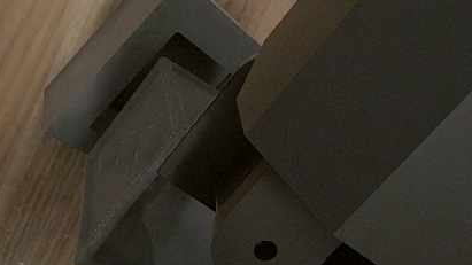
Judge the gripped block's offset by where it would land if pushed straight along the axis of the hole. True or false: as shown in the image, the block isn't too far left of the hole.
False
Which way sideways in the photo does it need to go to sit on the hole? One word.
right
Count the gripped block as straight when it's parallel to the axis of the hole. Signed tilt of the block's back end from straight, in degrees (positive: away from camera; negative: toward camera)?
-8°
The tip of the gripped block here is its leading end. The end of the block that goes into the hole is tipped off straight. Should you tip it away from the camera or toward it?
toward
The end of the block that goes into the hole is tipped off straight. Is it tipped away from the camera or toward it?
away
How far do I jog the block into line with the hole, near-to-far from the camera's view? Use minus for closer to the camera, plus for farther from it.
-2 mm
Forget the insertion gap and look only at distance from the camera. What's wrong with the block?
Too far from the camera.
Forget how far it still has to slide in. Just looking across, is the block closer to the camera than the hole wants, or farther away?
farther away
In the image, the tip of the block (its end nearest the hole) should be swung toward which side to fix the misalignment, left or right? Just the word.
left
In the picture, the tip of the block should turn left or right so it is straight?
left
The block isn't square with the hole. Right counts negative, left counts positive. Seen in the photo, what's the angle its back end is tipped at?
5°
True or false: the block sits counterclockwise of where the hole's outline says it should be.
True.
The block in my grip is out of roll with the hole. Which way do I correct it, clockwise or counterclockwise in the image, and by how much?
Clockwise, by 6°.
